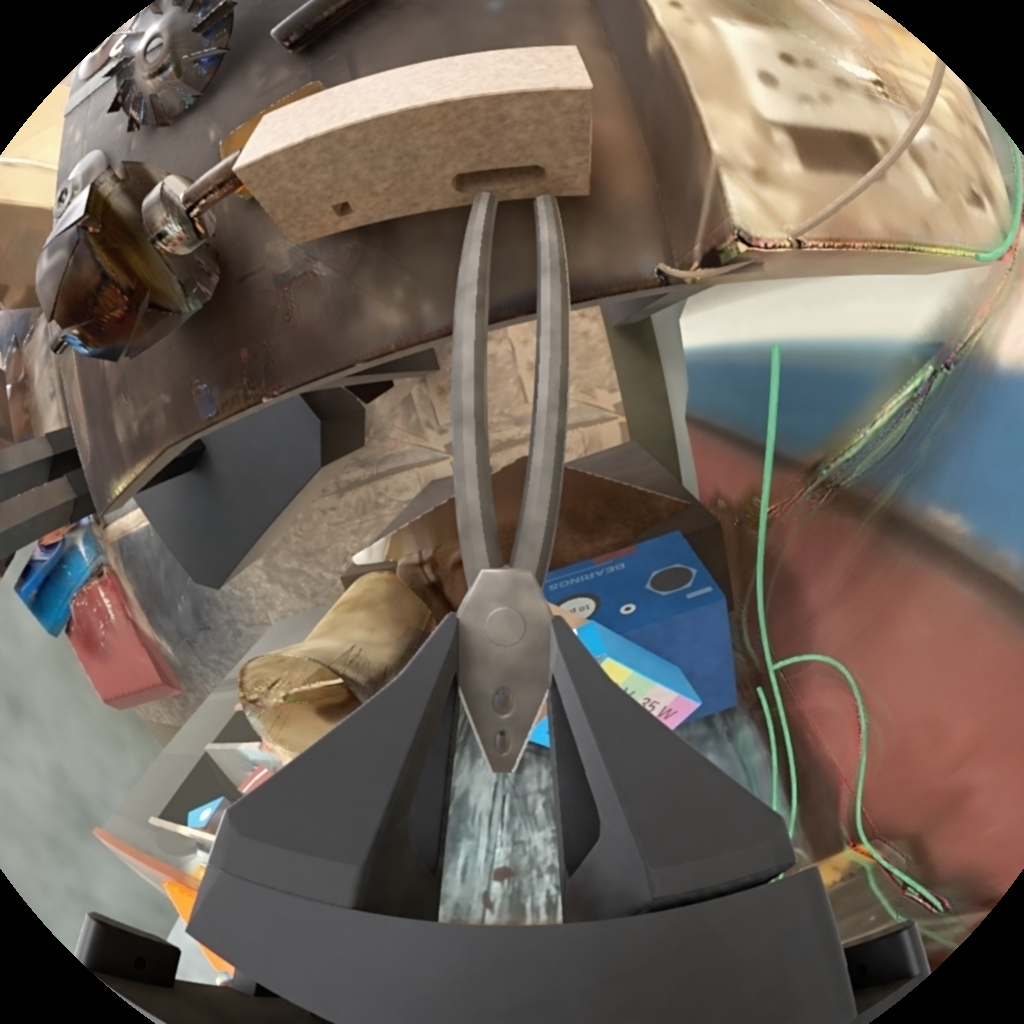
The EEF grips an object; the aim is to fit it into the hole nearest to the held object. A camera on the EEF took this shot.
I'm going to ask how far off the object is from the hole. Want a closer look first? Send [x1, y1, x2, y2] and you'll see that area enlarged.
[290, 90, 830, 630]
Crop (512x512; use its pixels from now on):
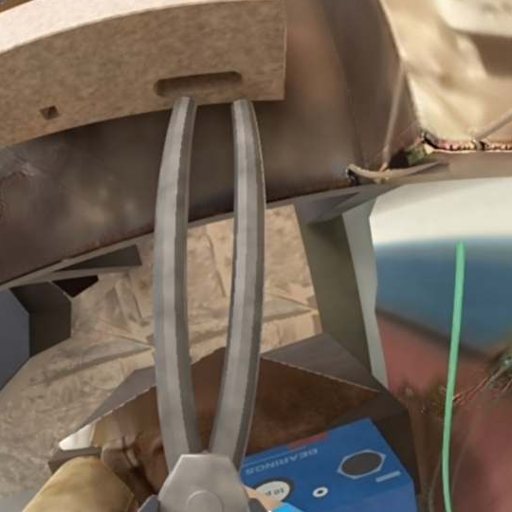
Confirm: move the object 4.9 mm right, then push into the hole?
Not yet. That move goes the wrong way. Tilt the object's tail end 3.6° right and 6.6° closer to the camera, pivoting on its leading end. Turn it 8.3° counterclockwise, as seen from its tail end. Shift the object 4.9 mm left. Then guide it straight in.
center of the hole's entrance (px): (198, 84)
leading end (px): (214, 103)
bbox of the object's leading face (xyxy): [175, 96, 252, 111]
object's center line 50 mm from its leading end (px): (210, 235)
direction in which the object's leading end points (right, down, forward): [0.03, -1.00, 0.01]
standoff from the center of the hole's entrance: 11.4 mm
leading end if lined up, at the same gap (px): (199, 104)
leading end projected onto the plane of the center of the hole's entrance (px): (212, 83)
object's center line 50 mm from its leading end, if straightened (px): (221, 225)
